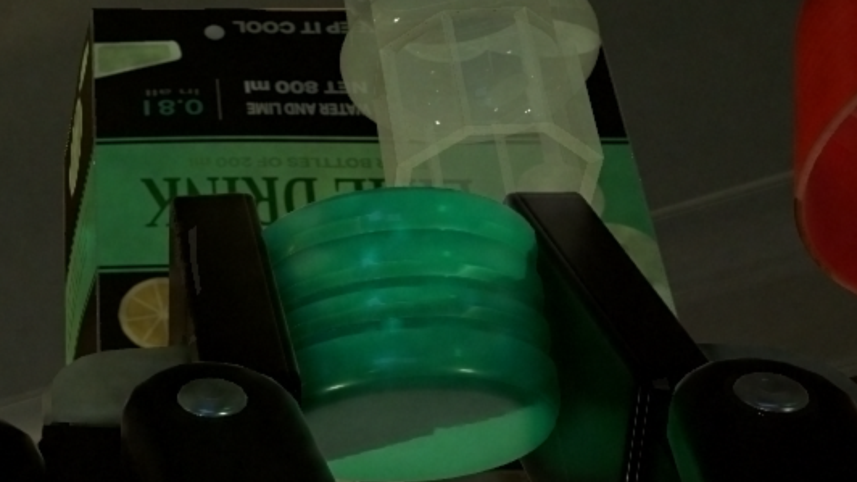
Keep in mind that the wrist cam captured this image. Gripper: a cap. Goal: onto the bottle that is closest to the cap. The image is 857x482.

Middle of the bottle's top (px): (494, 186)
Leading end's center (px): (388, 249)
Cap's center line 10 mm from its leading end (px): (399, 354)
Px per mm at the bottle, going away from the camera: 6.1
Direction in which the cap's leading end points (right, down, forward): [0.01, -0.85, 0.52]
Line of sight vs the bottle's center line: 54.7 deg
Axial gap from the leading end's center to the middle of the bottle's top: 10.7 mm
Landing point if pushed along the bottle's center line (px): (374, 153)
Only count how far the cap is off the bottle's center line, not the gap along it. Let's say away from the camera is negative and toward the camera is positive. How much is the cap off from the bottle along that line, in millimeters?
+8.1 mm
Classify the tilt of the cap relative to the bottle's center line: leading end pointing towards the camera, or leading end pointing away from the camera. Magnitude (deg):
8.0 deg towards
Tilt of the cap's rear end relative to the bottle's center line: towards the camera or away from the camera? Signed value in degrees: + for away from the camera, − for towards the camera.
8.0
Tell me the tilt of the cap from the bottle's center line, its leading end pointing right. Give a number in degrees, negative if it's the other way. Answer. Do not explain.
2.2
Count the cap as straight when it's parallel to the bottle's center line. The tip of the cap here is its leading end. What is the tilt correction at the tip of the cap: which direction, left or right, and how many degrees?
Left, 2.2°
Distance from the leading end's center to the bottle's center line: 13.1 mm
